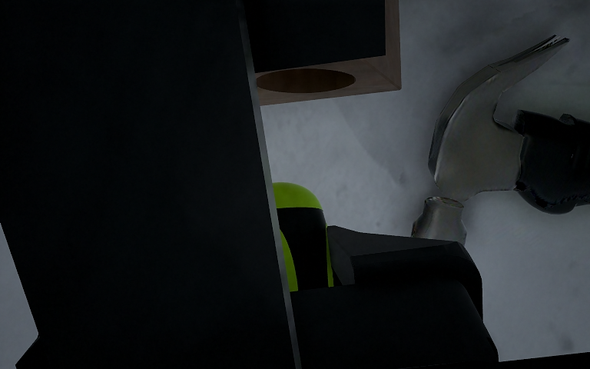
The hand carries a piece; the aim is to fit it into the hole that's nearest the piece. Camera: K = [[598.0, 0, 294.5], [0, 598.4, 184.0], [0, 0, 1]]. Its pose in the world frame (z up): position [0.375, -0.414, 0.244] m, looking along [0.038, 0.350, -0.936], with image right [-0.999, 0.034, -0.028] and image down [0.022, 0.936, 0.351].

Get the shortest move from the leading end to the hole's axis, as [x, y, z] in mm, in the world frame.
[-9.0, -1.5, 3.3]
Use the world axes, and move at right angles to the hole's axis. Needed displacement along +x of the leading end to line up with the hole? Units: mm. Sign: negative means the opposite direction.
-9
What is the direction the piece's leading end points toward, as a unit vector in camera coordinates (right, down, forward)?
[-0.10, -0.98, 0.20]
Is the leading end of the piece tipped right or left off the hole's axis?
left
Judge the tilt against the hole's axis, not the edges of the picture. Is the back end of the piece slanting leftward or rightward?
It slants rightward.
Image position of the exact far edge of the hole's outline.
(303, 93)
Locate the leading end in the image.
(275, 183)
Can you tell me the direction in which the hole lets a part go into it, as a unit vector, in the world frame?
[0.00, -0.91, -0.41]
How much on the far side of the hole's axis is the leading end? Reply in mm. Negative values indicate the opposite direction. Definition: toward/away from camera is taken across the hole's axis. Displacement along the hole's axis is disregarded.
4
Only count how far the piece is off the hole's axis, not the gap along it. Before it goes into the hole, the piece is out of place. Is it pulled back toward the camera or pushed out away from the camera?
Pushed out
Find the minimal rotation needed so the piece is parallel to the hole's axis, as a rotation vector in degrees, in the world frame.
[-7, 2, -4]
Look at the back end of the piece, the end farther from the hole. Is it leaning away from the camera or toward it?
Toward it
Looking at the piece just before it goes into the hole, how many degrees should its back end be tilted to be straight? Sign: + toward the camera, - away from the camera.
-8°
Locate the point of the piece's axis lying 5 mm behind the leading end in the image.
(277, 200)
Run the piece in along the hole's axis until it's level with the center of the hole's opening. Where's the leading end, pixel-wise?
(274, 85)
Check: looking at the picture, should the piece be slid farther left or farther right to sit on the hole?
Farther right
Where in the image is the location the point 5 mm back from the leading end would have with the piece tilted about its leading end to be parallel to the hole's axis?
(276, 200)
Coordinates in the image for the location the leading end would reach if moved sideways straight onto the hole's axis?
(306, 181)
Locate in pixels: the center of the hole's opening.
(304, 81)
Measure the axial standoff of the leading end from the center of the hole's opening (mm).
29
